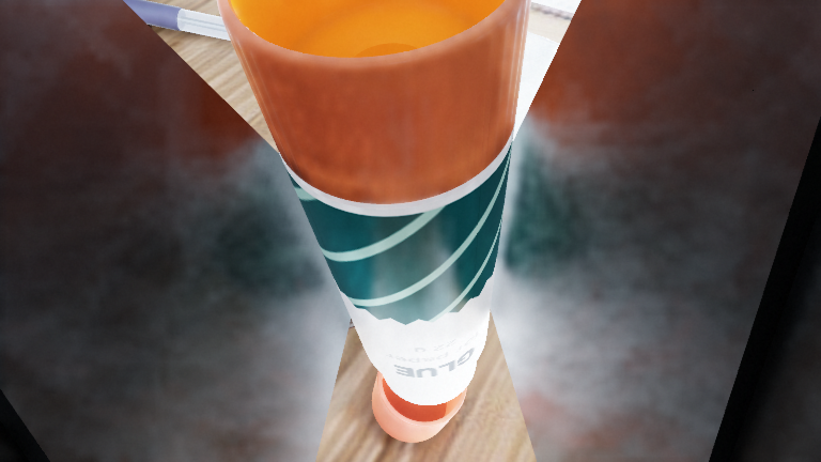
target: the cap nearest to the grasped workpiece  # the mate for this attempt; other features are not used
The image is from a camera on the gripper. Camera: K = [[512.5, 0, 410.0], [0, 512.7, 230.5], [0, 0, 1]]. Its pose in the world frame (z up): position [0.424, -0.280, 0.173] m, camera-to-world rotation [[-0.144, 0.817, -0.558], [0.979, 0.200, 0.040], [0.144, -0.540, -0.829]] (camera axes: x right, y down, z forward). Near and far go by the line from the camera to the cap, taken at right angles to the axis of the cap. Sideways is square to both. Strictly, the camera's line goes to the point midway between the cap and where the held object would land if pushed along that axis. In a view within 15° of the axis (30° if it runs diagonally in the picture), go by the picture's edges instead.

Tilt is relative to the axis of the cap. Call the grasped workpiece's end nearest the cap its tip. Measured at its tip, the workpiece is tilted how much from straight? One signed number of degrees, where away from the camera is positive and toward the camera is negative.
+6°

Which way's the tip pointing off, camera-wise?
Away from the camera.

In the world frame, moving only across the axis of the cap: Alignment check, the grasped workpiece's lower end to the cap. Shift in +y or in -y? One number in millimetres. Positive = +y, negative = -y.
3.1

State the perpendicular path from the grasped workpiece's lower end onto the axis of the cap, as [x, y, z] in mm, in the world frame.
[-3.7, 3.1, 0.0]

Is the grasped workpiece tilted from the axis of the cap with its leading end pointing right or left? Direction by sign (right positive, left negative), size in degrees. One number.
11

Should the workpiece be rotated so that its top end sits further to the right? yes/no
yes

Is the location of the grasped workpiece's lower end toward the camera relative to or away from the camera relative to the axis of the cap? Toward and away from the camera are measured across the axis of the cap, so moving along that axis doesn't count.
Toward

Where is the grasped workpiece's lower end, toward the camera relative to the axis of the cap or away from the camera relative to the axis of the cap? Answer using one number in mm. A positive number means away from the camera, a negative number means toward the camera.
-4.5

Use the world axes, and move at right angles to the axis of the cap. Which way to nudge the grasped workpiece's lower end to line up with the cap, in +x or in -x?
-x

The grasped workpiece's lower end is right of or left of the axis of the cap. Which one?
Left

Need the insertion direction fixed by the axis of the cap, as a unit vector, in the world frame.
[0.00, 0.00, -1.00]

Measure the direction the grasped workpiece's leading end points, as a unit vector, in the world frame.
[-0.04, 0.21, -0.98]
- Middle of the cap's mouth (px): [422, 379]
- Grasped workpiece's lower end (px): [427, 355]
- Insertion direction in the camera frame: [-0.14, 0.54, 0.83]
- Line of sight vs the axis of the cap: 19°
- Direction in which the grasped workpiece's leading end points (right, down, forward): [0.08, 0.54, 0.84]
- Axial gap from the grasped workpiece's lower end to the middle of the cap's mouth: 28.9 mm
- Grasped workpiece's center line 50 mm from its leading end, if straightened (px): [481, 250]
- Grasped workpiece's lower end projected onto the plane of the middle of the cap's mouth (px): [410, 389]
